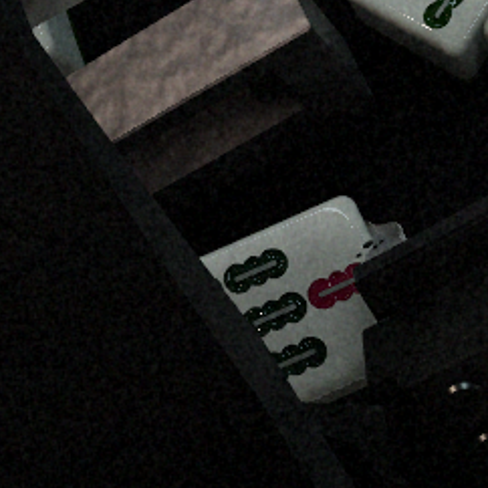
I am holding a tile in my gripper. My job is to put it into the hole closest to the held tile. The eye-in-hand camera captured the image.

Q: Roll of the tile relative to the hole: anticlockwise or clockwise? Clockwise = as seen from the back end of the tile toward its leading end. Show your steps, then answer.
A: Across its leading end, its midline runs from [149, 293] to [351, 205]
Matched to the hole, that would run from [158, 296] to [346, 198]
So it's rolled about 13° clockwise
Answer: clockwise

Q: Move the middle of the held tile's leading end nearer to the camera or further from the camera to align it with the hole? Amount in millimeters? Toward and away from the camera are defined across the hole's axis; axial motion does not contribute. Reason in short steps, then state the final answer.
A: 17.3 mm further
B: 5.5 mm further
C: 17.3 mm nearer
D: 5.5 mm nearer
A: Leading end at [250, 250], hole at [201, 140]
Gap along the axis ≈ 28.5 mm
Pushed straight in, it lands at [199, 129]
Its miss has a component of 11.0 px nearer to the camera
Scale that way ≈ 2.01 px/mm
Offset = 11.0 / 2.01 = 5.5 mm
Answer: B

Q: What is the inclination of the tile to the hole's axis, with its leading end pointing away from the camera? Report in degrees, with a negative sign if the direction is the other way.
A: -1

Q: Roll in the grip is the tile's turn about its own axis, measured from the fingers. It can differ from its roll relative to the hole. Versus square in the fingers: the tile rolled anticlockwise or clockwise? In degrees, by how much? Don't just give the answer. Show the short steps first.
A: Across its leading end, its midline runs from [149, 293] to [351, 205]
Square in the fingers, that would run from [158, 296] to [347, 199]
So it's rolled about 12° clockwise
Answer: 12° clockwise

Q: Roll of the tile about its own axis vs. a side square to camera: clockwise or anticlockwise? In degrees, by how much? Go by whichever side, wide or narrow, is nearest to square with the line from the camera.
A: 4° anticlockwise
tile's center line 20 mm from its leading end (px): [289, 341]
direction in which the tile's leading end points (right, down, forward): [-0.38, -0.81, 0.44]
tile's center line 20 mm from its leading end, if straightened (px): [289, 341]
